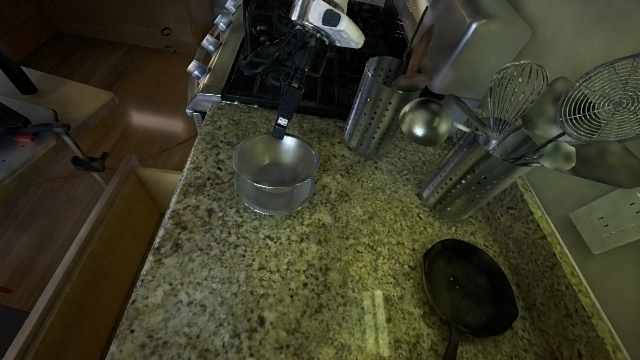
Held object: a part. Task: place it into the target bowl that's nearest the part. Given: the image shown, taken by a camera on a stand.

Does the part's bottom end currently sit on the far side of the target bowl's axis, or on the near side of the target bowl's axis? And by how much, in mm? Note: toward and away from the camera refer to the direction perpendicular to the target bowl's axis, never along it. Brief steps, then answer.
Leading end at [276, 177], target bowl at [275, 179]
Gap along the axis ≈ 6.1 mm
Pushed straight in, it lands at [276, 179]
Its miss has a component of 0.2 px to the far side
Scale that way ≈ 0.45 px/mm
Offset = 0.2 / 0.45 = 0.4 mm
Final answer: far side, 0.4 mm
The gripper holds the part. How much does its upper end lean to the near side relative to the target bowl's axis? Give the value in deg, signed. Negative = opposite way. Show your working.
If it were straight, the part would be seen about 37° from end-on
It's seen about 45° from end-on
Its upper end leans 45 - 37 = 8° to the far side, so its leading end points to the near side
Final answer: -8
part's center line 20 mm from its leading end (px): [277, 169]
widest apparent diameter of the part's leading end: 43 px
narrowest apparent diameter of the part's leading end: 30 px
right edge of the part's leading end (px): [298, 178]
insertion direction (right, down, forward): [-0.18, 0.59, 0.79]
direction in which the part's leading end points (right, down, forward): [-0.13, 0.71, 0.70]
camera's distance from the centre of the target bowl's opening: 47.4 cm
